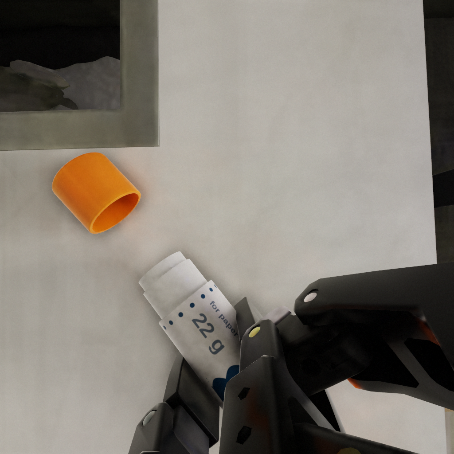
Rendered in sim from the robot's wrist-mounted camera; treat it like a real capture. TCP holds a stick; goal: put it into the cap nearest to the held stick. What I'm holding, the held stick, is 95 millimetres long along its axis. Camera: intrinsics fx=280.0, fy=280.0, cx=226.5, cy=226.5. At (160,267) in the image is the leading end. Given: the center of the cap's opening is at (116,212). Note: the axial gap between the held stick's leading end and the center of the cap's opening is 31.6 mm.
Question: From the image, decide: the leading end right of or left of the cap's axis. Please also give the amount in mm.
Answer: left, 2 mm
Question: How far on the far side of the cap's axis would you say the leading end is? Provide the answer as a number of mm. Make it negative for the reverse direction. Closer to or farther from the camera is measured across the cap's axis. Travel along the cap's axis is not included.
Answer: -4
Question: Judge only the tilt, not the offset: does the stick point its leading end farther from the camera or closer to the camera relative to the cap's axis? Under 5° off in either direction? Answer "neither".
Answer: neither
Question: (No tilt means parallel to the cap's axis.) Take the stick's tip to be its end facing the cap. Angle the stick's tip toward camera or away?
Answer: toward
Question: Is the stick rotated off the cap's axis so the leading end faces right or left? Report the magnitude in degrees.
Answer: right, 5°
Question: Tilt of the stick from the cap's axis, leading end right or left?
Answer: right
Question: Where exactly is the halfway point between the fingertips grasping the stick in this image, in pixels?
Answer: (227,342)
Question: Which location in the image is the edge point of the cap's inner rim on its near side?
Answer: (109,204)
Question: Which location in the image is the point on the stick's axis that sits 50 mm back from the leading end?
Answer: (234,364)
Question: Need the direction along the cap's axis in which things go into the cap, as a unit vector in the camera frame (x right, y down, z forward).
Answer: [-0.69, -0.72, 0.05]
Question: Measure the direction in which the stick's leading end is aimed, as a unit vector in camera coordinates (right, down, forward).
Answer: [-0.63, -0.77, 0.13]
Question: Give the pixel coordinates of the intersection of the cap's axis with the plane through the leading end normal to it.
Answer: (164,264)
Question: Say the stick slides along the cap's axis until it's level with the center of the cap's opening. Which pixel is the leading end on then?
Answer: (110,213)
